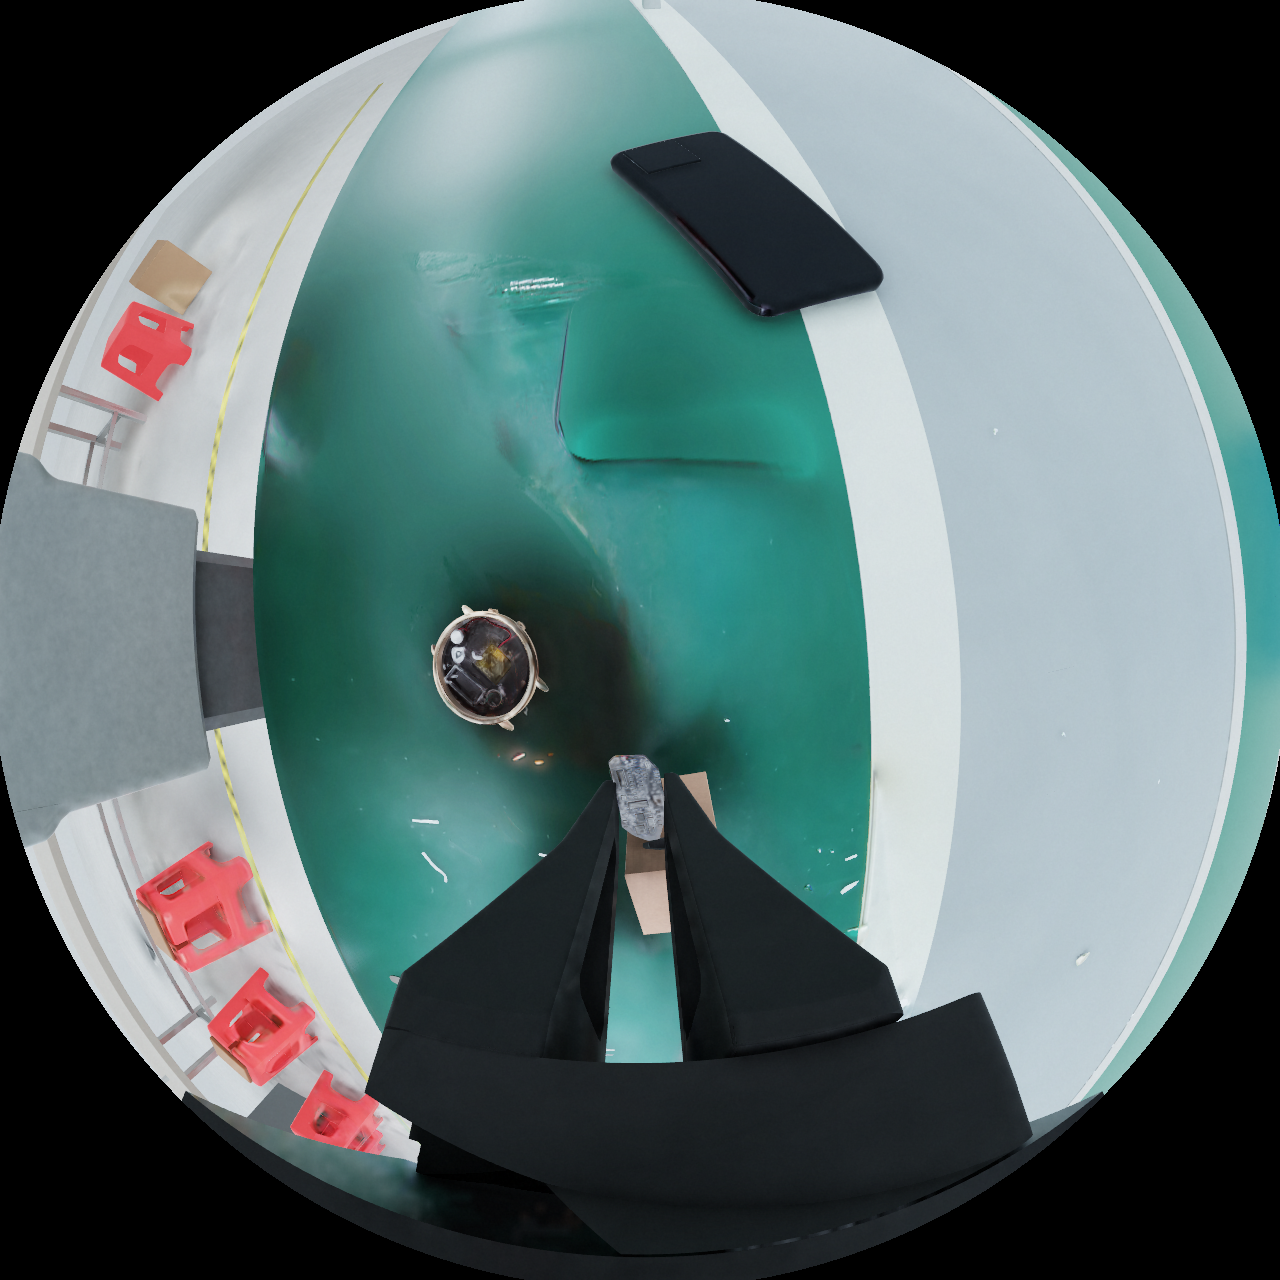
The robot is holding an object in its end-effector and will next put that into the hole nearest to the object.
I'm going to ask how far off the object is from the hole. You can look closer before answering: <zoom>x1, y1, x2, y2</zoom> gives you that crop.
<zoom>570, 710, 760, 900</zoom>
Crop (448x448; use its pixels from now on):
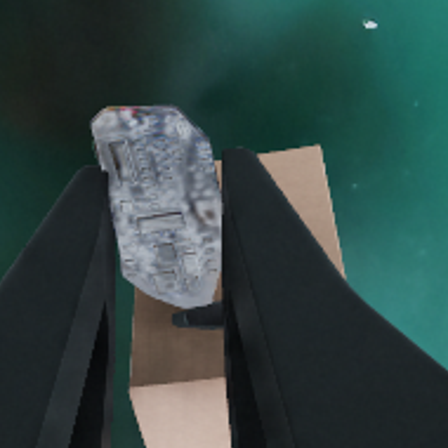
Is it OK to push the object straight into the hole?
No. Move the object 6 mm right and 2 mm away from the camera. Then push it straight in.
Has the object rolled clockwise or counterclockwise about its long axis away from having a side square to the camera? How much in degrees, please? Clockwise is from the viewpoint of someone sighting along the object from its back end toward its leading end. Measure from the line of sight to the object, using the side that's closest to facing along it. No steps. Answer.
Clockwise, 10 degrees
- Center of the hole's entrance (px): (246, 311)
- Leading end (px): (192, 305)
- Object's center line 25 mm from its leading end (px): (145, 131)
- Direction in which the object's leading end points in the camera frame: [0.20, 0.93, 0.30]
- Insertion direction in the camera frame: [0.18, 0.94, 0.30]
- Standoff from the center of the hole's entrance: 5 mm
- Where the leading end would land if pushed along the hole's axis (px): (198, 332)
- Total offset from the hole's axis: 6 mm
